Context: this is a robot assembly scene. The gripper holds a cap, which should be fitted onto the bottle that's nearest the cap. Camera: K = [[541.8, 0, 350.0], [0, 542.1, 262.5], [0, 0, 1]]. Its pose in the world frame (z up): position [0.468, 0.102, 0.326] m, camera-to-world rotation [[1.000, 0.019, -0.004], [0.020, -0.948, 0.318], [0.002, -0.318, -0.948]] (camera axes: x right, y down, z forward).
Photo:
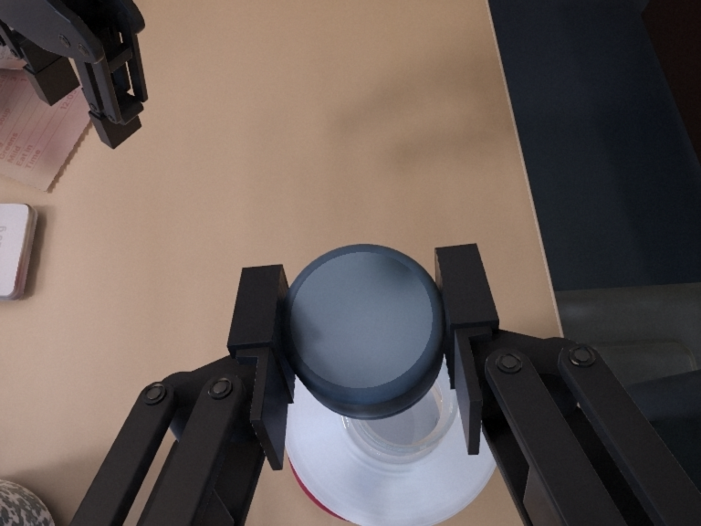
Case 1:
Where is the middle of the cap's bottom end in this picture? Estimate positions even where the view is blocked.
(368, 344)
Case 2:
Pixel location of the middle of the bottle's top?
(405, 395)
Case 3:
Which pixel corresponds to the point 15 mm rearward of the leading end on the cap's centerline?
(361, 321)
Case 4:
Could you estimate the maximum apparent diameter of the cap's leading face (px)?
149 px
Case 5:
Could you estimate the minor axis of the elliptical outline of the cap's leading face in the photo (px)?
144 px
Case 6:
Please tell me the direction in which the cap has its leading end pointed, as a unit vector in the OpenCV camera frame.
[0.12, 0.41, 0.90]
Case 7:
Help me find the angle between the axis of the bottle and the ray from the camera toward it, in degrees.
8°
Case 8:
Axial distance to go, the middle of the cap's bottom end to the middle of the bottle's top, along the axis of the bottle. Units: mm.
Can't tell exactly from nearly end-on: probably 8 to 22 mm. A look from the side would settle it.
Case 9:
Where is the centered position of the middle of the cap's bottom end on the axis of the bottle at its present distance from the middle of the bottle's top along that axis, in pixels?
(414, 387)
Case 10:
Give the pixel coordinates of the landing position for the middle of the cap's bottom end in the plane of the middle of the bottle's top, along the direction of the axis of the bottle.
(366, 357)
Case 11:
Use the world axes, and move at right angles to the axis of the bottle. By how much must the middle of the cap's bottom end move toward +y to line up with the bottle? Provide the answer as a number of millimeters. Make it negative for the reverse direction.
-8.7
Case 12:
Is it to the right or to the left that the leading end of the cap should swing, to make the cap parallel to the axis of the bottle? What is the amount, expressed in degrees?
Left, 7°
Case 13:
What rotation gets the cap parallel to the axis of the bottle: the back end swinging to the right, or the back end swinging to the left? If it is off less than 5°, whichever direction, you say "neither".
Right
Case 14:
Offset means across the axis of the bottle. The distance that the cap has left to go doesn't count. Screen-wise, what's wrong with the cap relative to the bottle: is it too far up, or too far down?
It's too far up on the screen.
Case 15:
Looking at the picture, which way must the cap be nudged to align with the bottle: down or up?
Down
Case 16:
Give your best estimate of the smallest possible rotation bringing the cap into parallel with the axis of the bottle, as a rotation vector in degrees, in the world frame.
[6, 7, 0]
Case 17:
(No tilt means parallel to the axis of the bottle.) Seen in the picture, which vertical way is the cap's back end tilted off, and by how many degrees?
Up, 6°
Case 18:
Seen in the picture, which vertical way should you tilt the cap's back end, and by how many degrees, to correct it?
Down, 6°
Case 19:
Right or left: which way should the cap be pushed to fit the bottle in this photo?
It should be pushed to the right.
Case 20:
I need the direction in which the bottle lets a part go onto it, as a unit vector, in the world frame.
[0.00, 0.00, -1.00]
